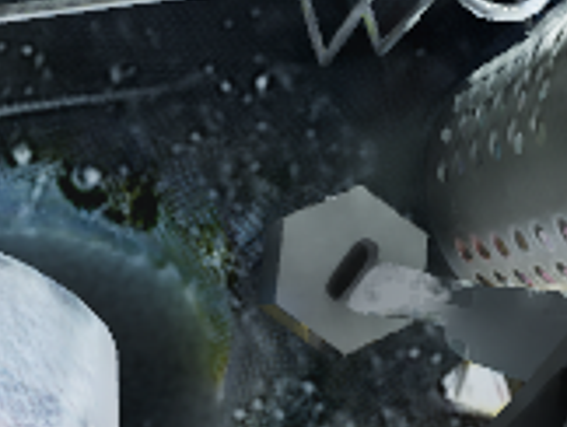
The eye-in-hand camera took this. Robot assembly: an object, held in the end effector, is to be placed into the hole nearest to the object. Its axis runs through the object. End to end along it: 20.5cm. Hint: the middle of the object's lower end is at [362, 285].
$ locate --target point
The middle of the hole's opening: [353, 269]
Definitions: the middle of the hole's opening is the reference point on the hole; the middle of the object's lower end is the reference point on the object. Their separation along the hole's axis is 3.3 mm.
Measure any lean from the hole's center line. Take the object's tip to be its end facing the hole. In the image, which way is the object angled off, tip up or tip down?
Tip up
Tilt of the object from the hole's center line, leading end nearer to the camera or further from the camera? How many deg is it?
6° further
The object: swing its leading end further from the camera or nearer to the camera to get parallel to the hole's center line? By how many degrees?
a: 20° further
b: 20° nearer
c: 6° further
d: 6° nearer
d
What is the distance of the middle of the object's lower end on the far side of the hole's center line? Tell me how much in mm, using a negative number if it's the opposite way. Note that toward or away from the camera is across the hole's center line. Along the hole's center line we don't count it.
+1.2
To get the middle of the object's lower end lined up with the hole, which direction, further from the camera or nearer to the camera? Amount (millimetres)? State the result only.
1.2 mm nearer
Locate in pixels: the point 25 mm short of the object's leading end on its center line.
[378, 289]
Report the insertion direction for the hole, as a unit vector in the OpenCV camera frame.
[-0.25, 0.33, 0.91]
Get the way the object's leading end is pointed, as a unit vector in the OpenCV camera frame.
[-0.16, 0.25, 0.95]
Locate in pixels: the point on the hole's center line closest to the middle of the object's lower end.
[355, 268]
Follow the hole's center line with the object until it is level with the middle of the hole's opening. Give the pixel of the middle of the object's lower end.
[359, 285]
